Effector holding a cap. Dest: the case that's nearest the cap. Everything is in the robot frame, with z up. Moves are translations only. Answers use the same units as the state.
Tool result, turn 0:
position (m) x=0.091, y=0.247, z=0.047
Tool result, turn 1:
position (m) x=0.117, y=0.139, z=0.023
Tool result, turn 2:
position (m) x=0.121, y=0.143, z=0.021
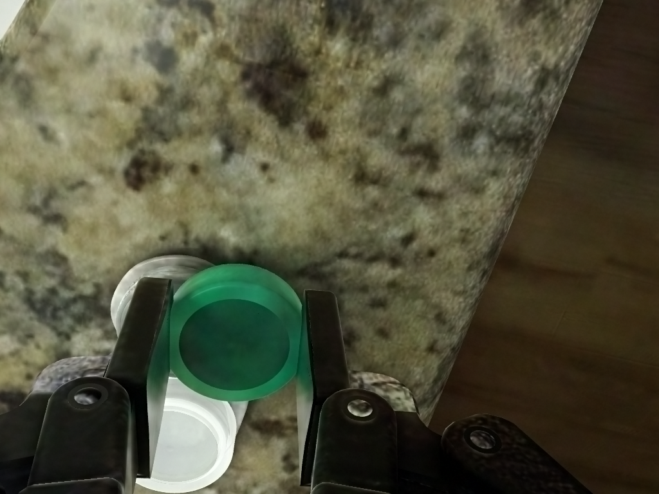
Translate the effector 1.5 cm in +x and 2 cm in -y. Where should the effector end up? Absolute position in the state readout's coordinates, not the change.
x=0.136, y=0.123, z=0.021

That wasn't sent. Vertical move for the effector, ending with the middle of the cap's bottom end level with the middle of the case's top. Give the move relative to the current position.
x=0.000, y=0.000, z=-0.002

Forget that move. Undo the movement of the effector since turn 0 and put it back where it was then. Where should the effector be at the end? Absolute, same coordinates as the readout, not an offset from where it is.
x=0.091, y=0.247, z=0.047
